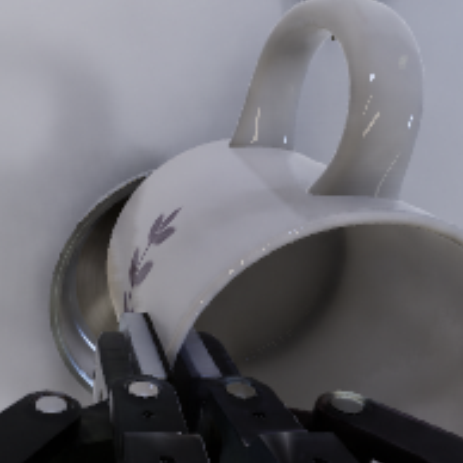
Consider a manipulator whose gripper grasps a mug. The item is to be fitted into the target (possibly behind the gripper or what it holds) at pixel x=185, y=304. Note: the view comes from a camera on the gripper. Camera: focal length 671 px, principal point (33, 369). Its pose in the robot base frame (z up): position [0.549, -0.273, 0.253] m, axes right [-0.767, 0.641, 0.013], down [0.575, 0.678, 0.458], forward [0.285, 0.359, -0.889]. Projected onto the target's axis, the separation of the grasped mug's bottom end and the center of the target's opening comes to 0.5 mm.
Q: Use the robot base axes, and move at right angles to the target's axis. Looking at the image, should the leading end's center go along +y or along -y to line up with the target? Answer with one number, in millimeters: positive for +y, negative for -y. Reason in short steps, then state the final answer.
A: Move right ≈ -11.6 mm, along [-0.77, 0.64, 0.00]
Move toward the bottom of the picture ≈ 16.3 mm, along [0.64, 0.77, 0.00]
y: -11.6 × 0.64 + 16.3 × 0.77 = 5.1 mm
=> 5.1

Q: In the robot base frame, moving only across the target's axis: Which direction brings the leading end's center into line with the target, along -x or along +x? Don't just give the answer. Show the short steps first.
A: Move right ≈ -11.6 mm, along [-0.77, 0.64, 0.00]
Move toward the bottom of the picture ≈ 16.3 mm, along [0.64, 0.77, 0.00]
x: -11.6 × -0.77 + 16.3 × 0.64 = 19.4 mm
=> +x

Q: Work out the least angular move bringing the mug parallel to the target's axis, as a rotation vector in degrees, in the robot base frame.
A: [0, 0, 0]

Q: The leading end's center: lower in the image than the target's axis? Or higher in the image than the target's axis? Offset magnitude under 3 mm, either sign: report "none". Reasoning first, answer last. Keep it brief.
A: Leading end at (223, 261), target at (185, 304)
Gap along the axis ≈ 0.5 mm
Pushed straight in, it lands at (223, 260)
Its miss has a component of 43.9 px toward the top of the picture
Scale that way ≈ 2.69 px/mm
Offset = 43.9 / 2.69 = 16.3 mm
=> higher

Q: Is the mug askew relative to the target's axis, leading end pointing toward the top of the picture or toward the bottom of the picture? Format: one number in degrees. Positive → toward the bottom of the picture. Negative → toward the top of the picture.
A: 1

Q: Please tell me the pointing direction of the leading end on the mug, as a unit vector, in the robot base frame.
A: [0.01, 0.01, -1.00]

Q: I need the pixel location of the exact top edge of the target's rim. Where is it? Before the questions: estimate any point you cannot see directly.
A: (200, 172)

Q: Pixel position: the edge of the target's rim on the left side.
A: (56, 305)

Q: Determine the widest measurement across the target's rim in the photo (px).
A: 265

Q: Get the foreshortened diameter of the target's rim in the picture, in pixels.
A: 233

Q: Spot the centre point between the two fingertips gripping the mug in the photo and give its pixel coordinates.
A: (146, 347)

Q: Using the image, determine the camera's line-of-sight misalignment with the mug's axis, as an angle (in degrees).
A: 24

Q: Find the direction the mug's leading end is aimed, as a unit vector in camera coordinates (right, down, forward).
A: [-0.01, -0.45, 0.89]

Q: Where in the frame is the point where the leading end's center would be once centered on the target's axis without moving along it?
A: (185, 305)

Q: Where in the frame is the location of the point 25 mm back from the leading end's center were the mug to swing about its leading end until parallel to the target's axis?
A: (244, 286)
